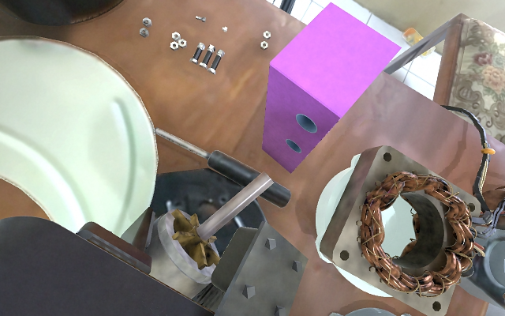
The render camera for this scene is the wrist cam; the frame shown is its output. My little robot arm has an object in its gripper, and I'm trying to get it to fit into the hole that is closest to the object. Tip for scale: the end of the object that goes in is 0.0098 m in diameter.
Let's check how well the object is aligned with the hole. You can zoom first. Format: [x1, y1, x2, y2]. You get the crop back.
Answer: [200, 130, 310, 240]
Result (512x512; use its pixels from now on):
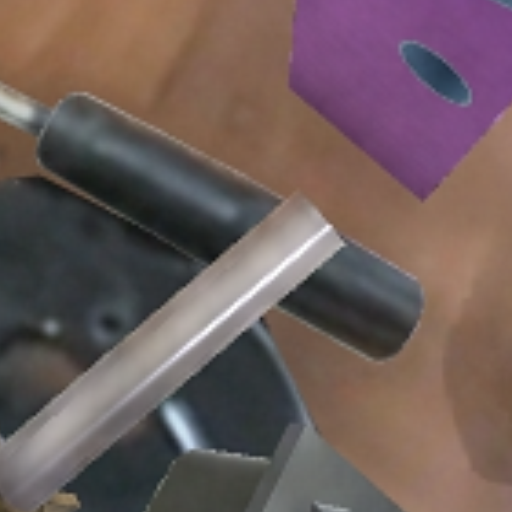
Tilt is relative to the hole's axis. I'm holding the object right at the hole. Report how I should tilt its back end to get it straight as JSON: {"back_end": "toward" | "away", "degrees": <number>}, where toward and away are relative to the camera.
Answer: {"back_end": "toward", "degrees": 8}
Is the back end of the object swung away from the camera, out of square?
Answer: Yes
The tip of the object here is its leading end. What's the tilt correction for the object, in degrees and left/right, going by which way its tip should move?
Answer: 8° left
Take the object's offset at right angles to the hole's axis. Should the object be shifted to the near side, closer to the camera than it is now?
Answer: Yes
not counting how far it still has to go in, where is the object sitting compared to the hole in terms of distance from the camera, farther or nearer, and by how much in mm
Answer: farther, 5.1 mm
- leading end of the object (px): [322, 216]
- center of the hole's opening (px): [435, 73]
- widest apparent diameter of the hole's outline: 86 px
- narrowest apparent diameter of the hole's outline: 29 px
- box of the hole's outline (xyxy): [402, 43, 469, 102]
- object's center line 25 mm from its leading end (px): [185, 333]
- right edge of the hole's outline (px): [468, 101]
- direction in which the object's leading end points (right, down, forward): [0.76, -0.65, 0.01]
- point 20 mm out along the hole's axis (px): [341, 179]
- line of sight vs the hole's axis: 71°
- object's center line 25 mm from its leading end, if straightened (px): [201, 353]
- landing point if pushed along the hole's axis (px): [434, 88]
